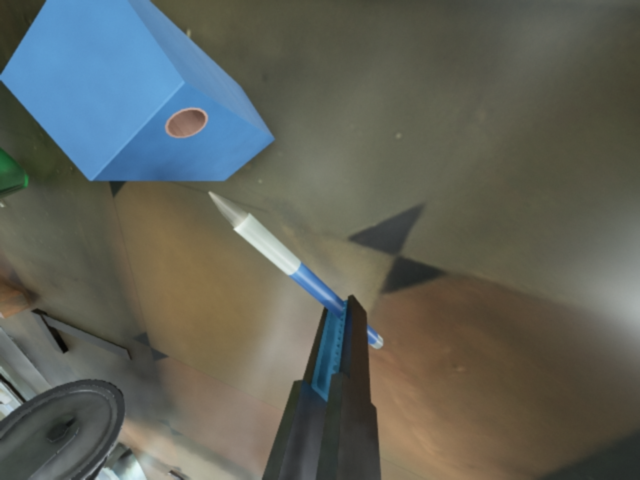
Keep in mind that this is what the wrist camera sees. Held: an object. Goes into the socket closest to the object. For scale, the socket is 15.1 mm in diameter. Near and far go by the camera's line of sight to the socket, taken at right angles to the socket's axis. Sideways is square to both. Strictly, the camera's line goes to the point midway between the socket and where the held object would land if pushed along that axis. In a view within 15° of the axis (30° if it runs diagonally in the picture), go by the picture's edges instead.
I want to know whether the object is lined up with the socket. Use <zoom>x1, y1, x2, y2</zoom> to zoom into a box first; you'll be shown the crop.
<zoom>100, 30, 360, 290</zoom>
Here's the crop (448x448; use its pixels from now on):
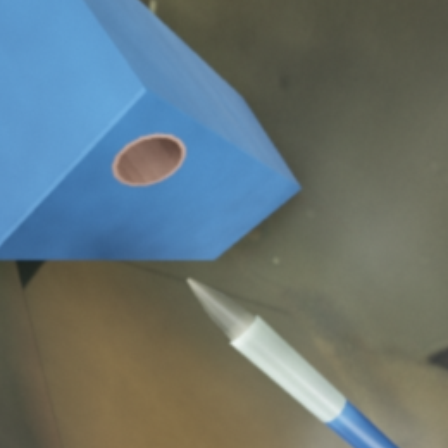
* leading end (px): [188, 279]
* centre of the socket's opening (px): [151, 161]
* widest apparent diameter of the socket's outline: 68 px
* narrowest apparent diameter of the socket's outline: 42 px
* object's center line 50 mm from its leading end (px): [329, 404]
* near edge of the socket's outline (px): [138, 141]
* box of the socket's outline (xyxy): [117, 137, 181, 183]
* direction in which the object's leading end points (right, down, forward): [-0.61, -0.66, -0.45]
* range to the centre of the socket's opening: 10.7 cm
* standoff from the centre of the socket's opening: 0.027 m
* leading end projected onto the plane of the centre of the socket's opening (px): [109, 175]
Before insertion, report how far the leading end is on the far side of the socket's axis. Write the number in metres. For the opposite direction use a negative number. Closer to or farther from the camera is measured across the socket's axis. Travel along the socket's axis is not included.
-0.002
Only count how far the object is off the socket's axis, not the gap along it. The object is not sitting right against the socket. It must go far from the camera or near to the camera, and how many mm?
Far from the camera, by 2 mm.
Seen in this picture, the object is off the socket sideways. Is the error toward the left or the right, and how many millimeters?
Toward the left, 9 mm
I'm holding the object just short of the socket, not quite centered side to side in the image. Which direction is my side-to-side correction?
Rightward.
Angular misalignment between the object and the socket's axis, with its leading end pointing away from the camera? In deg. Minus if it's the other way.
-14
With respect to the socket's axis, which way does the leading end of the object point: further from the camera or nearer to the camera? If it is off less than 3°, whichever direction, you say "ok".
nearer
